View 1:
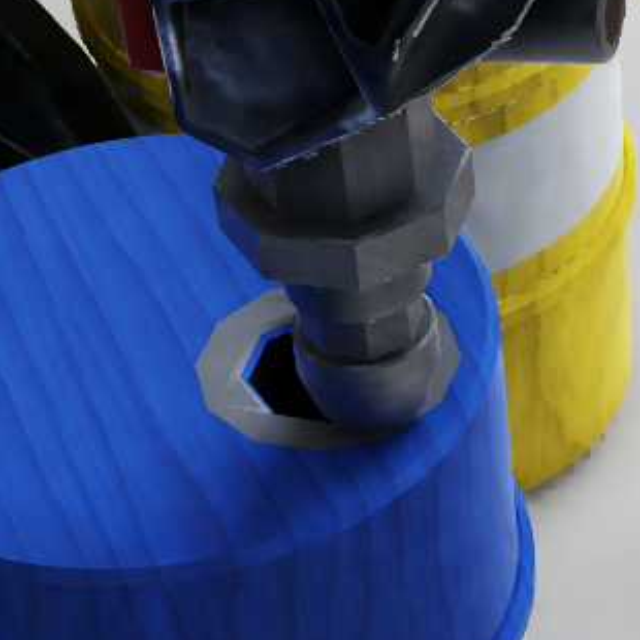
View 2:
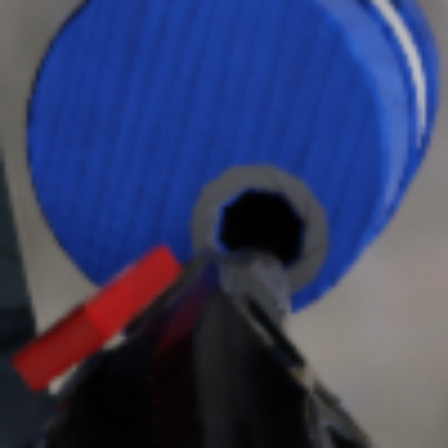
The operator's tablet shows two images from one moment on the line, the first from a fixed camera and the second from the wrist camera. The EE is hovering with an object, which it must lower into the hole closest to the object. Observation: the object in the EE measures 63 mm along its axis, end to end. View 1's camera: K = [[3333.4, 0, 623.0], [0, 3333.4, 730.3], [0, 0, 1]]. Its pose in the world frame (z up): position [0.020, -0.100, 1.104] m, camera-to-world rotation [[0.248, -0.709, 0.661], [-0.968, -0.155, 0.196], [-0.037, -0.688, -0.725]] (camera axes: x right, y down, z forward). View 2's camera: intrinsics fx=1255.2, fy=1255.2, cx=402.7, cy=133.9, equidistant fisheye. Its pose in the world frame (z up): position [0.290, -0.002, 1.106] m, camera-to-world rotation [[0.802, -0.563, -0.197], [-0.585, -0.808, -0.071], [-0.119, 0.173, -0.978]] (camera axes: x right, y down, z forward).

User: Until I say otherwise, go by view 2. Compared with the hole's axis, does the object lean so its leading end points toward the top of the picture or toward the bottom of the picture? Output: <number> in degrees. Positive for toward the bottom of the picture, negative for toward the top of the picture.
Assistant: 0
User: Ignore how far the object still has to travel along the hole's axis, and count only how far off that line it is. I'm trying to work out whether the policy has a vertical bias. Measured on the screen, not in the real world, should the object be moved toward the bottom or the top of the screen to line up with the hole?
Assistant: Top
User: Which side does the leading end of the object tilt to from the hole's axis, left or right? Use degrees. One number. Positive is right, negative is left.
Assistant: 1
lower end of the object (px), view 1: (373, 394)
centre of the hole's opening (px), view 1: (328, 361)
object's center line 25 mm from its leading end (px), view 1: (340, 152)
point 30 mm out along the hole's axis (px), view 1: (289, 68)
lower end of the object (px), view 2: (256, 278)
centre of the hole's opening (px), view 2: (259, 233)
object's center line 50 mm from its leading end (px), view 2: (156, 392)
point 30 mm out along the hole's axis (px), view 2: (207, 289)
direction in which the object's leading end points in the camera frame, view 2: [0.13, -0.17, 0.98]
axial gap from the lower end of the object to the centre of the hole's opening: 1.0 mm
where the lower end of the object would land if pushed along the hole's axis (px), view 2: (258, 277)
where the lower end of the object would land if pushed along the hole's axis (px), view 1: (374, 403)
